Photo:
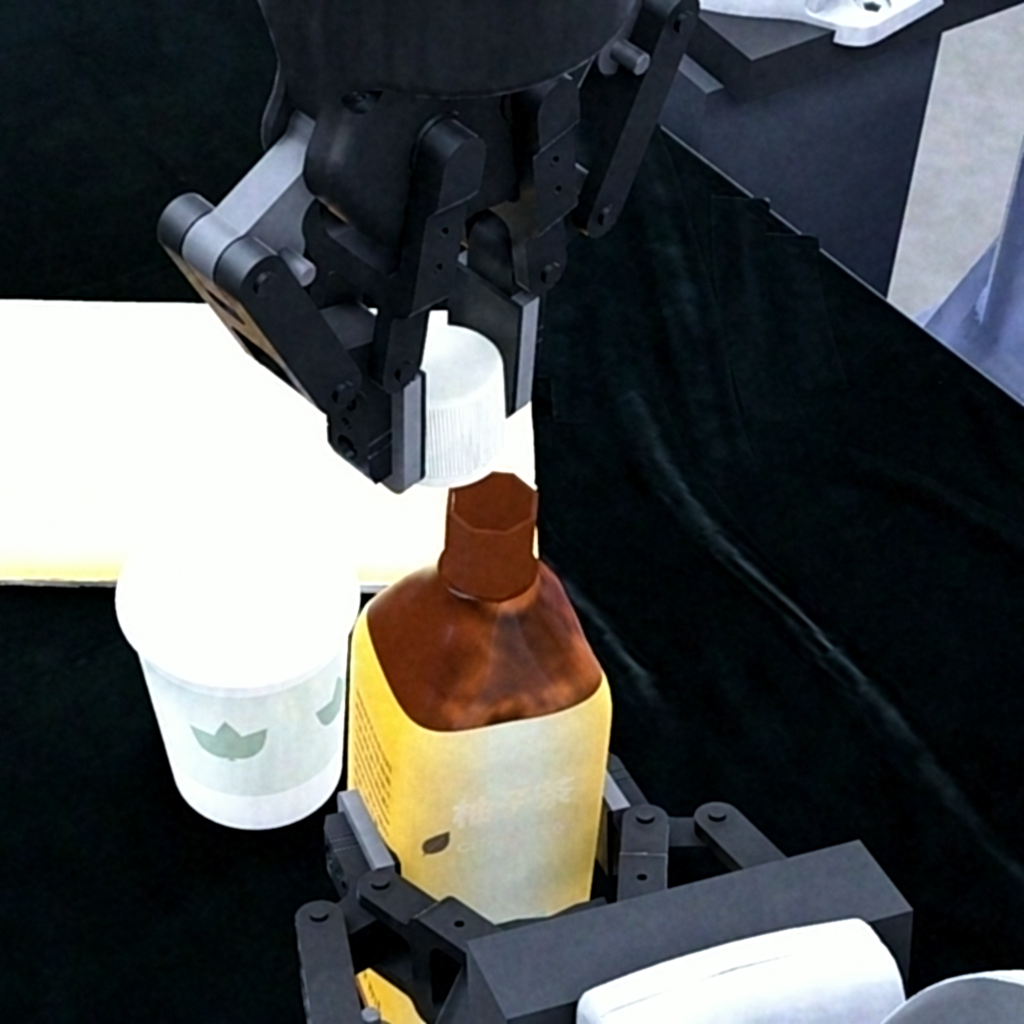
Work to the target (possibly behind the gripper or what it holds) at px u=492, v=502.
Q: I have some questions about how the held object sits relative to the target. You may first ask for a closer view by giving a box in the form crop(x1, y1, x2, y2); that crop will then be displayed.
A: crop(290, 280, 620, 610)
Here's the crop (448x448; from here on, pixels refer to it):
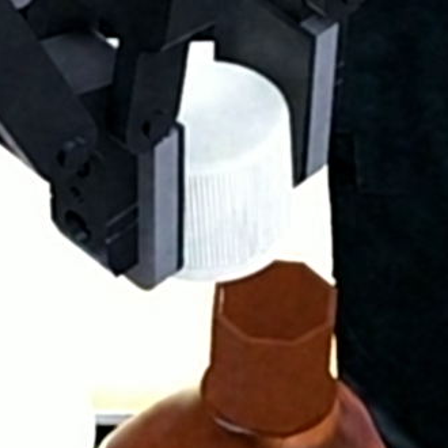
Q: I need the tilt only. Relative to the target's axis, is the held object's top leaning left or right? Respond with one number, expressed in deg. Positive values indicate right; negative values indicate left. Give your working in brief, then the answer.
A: Leading end at [209, 225]
20 mm back along its center line: [203, 137]
If it were straight, that would be at [213, 137]
The difference has a component of 10.0 px left
At about 5.97 px/mm, that's 10.0 / 5.97 = 1.7 mm
Its top leans asin(1.7 / 20) = 5° that way, so its leading end points right
So: -5
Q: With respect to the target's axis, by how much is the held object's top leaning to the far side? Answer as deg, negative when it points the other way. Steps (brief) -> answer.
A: Leading end at [209, 225]
20 mm back along its center line: [203, 137]
If it were straight, that would be at [213, 137]
The difference has a component of 0.3 px to the far side
At about 3.97 px/mm, that's 0.3 / 3.97 = 0.1 mm
Its top leans asin(0.1 / 20) = 0° that way
So: 0
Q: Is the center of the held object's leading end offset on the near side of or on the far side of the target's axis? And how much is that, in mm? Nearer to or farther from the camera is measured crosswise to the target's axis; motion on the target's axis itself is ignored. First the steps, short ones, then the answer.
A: Leading end at [209, 225], target at [274, 301]
Gap along the axis ≈ 20.3 mm
Pushed straight on, it lands at [205, 309]
Its miss has a component of 11.7 px to the near side
Scale that way ≈ 3.97 px/mm
Offset = 11.7 / 3.97 = 2.9 mm
So: near side, 2.9 mm
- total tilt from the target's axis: 5°
